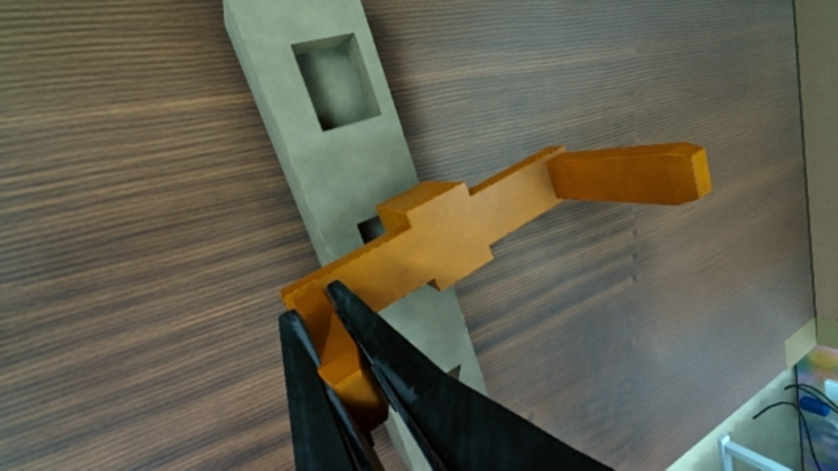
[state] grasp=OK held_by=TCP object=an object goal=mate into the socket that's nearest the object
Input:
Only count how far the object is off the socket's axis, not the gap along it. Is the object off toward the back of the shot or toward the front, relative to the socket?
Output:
Toward the back
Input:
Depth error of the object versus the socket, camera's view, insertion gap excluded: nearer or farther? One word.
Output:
farther
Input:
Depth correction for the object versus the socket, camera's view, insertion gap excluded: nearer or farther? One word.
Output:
nearer
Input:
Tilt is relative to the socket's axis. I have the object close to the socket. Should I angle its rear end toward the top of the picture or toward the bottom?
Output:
Top
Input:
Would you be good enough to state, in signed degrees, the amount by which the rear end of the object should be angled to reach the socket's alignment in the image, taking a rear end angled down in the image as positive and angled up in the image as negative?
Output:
-4°
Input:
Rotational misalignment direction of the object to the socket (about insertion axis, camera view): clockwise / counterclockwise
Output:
counterclockwise
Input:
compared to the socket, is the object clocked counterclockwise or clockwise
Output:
counterclockwise
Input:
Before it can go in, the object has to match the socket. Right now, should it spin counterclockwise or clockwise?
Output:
clockwise
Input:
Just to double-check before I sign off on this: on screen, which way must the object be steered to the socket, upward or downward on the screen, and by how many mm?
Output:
Downward, 9.5 mm
